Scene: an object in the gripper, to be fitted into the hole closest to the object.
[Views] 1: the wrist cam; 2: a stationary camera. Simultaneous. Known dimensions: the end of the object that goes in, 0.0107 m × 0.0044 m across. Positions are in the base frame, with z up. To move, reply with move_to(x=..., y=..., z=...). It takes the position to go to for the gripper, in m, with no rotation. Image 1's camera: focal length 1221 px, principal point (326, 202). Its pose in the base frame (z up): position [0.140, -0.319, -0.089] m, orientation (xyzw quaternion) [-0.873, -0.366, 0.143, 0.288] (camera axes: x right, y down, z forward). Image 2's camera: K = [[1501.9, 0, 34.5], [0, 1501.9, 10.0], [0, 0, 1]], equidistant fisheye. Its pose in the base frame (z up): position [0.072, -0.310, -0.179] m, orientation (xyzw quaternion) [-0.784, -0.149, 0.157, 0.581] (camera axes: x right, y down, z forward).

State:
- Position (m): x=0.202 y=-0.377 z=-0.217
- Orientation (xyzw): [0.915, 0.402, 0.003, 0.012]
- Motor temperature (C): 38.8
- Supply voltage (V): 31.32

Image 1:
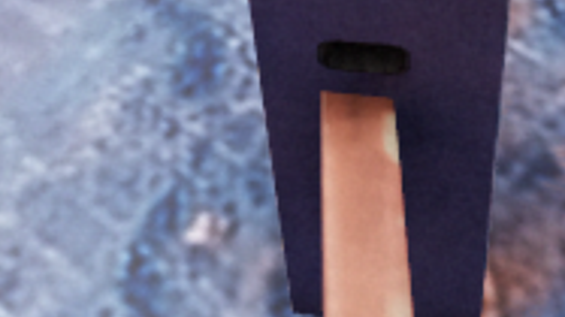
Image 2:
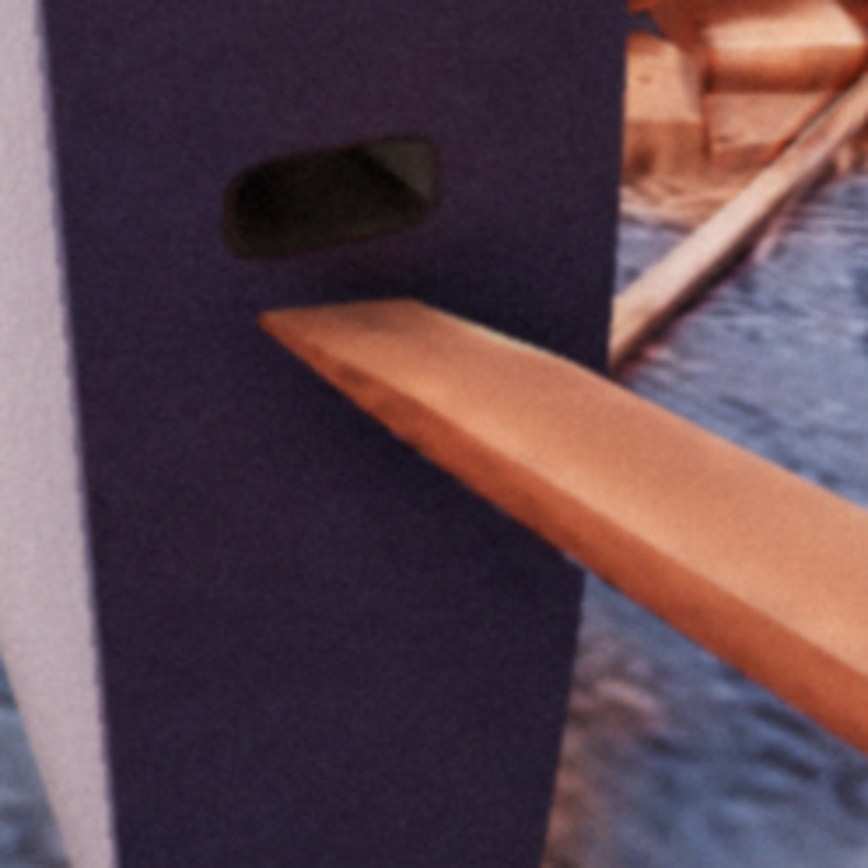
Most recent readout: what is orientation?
[0.915, 0.402, 0.003, 0.012]
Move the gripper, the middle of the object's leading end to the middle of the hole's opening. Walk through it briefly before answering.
Now at x=0.202 y=-0.377 z=-0.217
Move by x=-0.001 y=0.002 z=0.006
x: 0.202 - 0.001 = 0.201
y: -0.377 + 0.002 = -0.375
z: -0.217 + 0.006 = -0.211
So: move_to(x=0.201, y=-0.375, z=-0.211)
